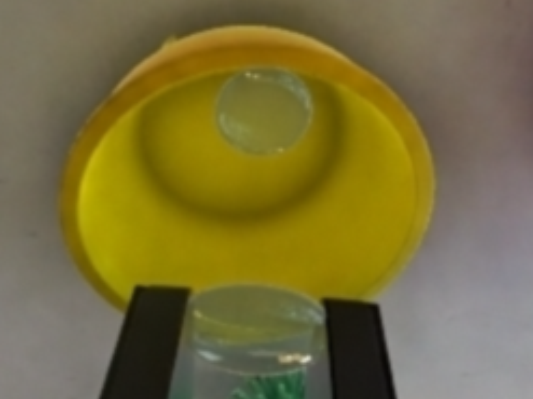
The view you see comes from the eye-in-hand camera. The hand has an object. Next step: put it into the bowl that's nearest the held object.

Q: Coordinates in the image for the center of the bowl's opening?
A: (250, 224)
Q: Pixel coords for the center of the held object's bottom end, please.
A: (256, 307)
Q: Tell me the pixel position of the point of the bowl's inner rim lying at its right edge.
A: (416, 203)
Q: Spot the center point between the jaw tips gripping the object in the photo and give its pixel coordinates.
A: (253, 336)
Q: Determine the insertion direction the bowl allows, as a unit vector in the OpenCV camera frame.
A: [-0.08, -0.52, 0.85]
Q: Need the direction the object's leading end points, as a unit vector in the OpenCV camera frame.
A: [0.07, -0.77, 0.63]
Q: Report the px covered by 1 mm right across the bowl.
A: 6.3
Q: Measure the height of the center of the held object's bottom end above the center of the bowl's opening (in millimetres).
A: 15.0 mm
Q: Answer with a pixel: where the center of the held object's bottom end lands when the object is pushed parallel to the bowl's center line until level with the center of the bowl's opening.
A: (247, 234)
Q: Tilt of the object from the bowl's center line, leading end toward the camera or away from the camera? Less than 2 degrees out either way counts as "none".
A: toward
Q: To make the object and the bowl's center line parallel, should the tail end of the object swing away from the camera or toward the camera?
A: toward
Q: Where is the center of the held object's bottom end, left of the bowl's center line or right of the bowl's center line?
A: left
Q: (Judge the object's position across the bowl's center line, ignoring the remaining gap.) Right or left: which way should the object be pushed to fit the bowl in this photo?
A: It should be pushed to the right.
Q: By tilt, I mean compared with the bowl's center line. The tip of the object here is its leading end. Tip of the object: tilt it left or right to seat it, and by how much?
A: Left by 10°
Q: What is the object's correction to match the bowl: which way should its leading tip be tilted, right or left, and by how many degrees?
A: Left, 10 degrees
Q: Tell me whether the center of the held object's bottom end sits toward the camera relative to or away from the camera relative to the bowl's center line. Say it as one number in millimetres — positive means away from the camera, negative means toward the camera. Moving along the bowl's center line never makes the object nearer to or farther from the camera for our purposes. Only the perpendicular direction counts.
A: +2.1
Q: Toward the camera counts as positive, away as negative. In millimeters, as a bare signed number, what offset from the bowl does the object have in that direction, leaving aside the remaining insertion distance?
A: -2.1
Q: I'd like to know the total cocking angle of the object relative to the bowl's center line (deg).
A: 21 degrees
